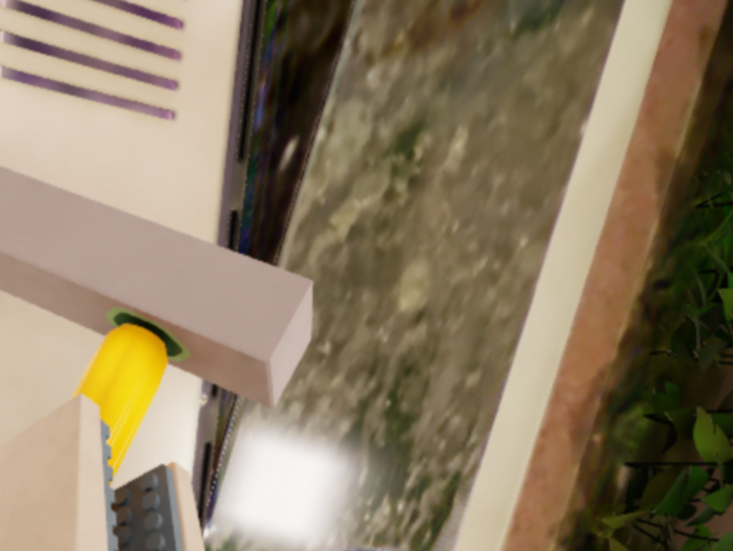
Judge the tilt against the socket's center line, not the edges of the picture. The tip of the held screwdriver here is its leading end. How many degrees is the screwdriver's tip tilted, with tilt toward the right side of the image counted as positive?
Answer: -3°

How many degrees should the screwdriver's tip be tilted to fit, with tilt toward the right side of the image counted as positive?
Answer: 3°

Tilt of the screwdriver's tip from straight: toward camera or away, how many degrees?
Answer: Away, 3°
